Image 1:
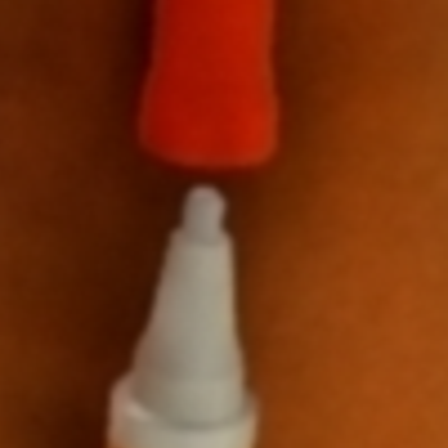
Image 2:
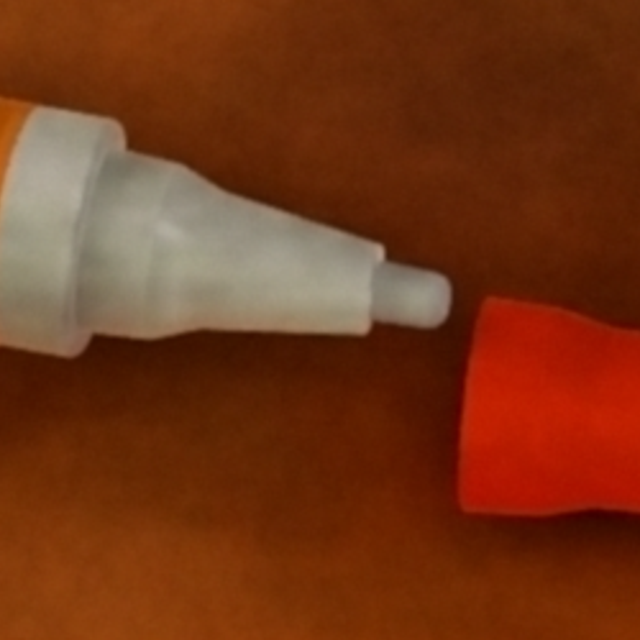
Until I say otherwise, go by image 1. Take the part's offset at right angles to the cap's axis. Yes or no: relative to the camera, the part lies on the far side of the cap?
No
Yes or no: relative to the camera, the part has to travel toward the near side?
No
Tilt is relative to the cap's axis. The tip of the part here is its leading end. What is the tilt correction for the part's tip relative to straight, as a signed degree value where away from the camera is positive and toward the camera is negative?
-4.6°
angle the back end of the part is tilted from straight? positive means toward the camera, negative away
+4.6°
